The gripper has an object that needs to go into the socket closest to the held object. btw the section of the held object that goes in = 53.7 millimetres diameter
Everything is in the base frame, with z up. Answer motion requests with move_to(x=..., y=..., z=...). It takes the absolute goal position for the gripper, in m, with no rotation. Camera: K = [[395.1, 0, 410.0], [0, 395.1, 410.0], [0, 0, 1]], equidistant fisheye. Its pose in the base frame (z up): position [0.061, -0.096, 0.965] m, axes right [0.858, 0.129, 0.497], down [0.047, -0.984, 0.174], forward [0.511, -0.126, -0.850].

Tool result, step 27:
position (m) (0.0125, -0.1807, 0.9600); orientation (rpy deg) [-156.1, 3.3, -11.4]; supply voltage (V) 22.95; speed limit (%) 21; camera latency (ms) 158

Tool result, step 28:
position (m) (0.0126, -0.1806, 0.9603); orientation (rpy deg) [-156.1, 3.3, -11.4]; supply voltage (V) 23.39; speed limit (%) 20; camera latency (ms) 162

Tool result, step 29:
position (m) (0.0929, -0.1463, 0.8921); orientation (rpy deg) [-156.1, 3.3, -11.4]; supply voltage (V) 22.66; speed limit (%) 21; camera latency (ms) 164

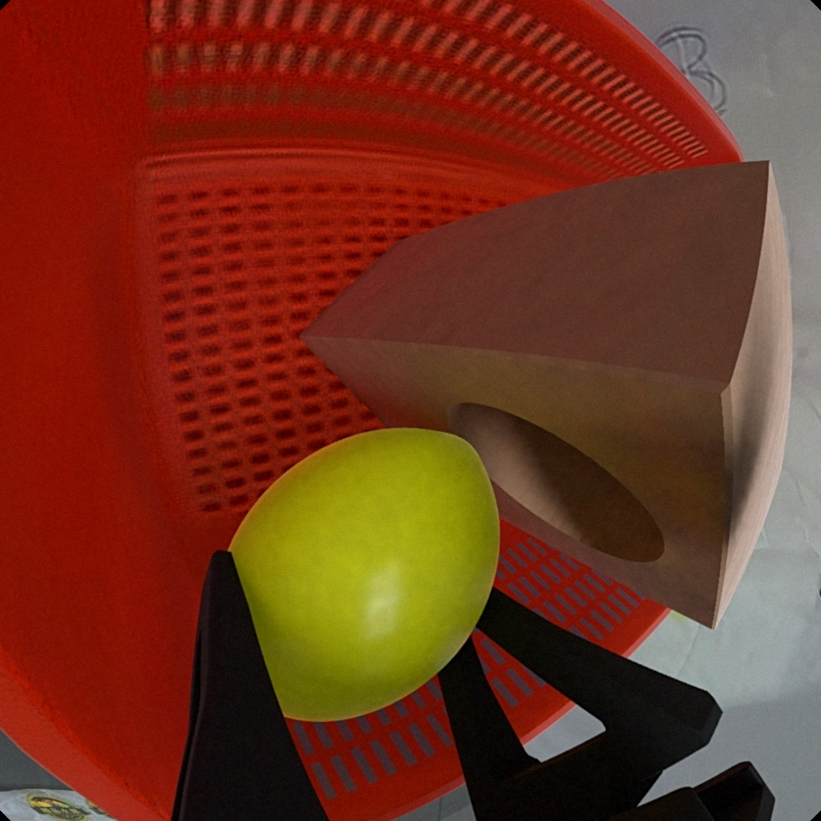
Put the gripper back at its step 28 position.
move_to(x=0.0126, y=-0.1806, z=0.9603)

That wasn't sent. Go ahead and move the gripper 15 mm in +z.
move_to(x=0.0929, y=-0.1463, z=0.9071)

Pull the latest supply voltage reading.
22.66 V
